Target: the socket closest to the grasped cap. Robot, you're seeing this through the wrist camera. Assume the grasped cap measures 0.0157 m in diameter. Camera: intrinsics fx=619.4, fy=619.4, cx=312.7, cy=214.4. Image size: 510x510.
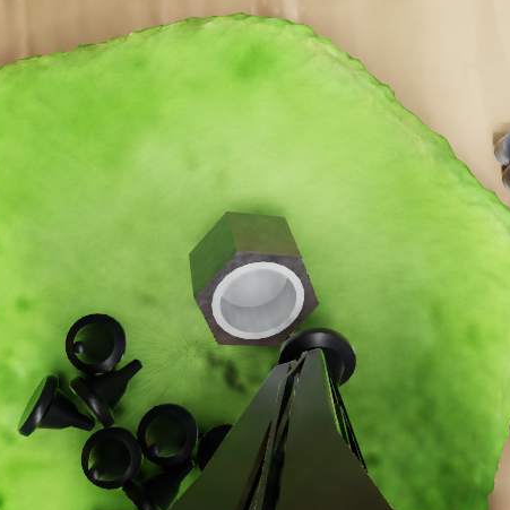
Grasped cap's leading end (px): (316, 354)
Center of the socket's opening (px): (258, 301)
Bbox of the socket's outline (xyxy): [219, 268, 296, 332]
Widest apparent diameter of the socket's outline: 78 px
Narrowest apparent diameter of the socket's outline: 62 px
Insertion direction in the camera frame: [-0.23, -0.46, 0.86]
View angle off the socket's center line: 36.4°
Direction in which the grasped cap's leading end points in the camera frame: [-0.05, -0.47, 0.88]
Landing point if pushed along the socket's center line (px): (299, 306)
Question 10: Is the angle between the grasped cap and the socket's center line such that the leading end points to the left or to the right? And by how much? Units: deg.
Right, 10.5°
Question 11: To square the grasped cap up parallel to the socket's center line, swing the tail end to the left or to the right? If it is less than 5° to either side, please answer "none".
Right
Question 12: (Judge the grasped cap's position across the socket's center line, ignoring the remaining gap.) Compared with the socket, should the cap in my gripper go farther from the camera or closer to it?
It should go closer to the camera.
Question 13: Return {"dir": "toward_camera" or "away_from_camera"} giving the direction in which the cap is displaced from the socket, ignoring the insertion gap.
{"dir": "away_from_camera"}
